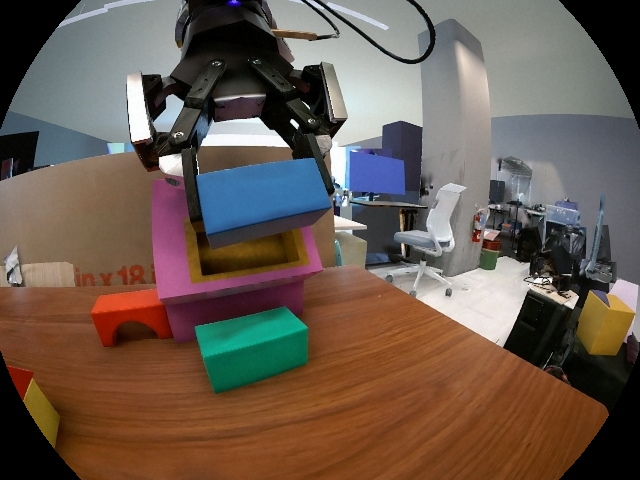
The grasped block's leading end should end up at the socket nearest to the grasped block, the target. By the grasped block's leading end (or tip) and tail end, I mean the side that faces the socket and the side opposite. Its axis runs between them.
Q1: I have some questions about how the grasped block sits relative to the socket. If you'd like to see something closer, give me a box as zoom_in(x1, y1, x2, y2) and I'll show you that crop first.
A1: zoom_in(140, 120, 310, 290)
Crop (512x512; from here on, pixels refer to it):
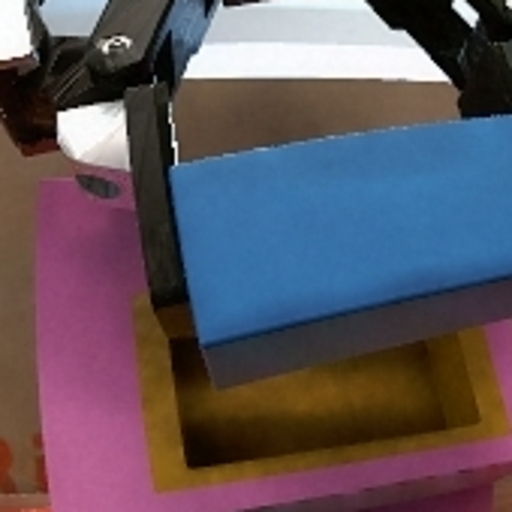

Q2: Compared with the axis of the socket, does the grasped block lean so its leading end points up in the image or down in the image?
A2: up

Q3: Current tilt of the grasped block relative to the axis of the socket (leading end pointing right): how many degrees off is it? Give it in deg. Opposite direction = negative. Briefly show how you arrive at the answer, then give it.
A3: Leading end at [354, 279]
20 mm back along its center line: [370, 234]
If it were straight, that would be at [390, 223]
The difference has a component of 17.2 px left
At about 6.02 px/mm, that's 17.2 / 6.02 = 2.9 mm
Its tail end leans asin(2.9 / 20) = 8° that way, so its leading end points right
Answer: 8

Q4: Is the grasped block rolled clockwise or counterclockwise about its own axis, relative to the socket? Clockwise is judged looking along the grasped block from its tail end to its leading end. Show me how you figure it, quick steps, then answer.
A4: Across its leading end, its midline runs from [197, 315] to [499, 250]
Matched to the socket, that would run from [195, 301] to [502, 262]
So it's rolled about 5° counterclockwise
Answer: counterclockwise

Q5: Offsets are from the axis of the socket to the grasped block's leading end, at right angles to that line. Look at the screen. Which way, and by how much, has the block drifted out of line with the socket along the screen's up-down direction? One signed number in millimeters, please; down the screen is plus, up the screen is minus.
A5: -9.8 mm
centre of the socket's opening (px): [327, 368]
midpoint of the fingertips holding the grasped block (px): [383, 304]
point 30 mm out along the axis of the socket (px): [370, 307]
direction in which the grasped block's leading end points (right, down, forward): [-0.37, 0.25, 0.90]
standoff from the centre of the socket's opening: 21.0 mm
